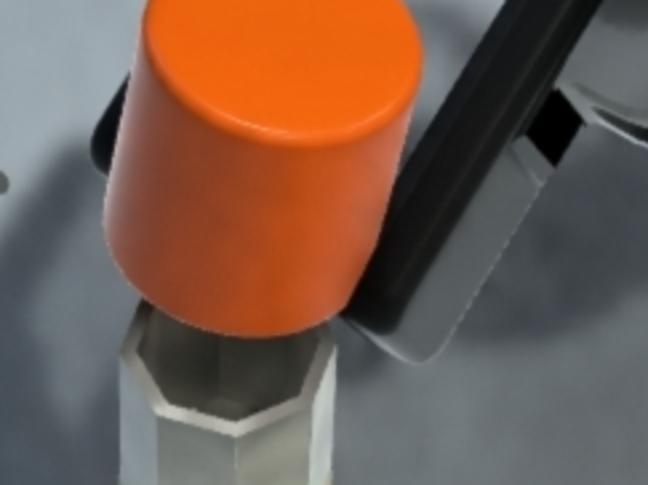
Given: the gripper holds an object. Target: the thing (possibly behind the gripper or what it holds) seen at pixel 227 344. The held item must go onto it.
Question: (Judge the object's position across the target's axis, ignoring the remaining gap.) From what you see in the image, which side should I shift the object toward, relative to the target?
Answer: The left
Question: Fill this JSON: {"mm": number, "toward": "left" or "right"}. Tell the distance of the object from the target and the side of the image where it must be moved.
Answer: {"mm": 0.6, "toward": "left"}
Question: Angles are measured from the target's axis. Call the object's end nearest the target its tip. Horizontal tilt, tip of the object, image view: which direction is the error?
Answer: Left
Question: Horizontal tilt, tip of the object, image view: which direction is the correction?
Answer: Right
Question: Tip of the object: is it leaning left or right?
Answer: Left.
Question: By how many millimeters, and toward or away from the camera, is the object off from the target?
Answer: 8.9 mm away from the camera.
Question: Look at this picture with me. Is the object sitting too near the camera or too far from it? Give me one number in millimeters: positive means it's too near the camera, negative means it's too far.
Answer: -8.9 mm
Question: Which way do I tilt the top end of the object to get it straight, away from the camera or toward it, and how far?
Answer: Toward the camera, 7 degrees
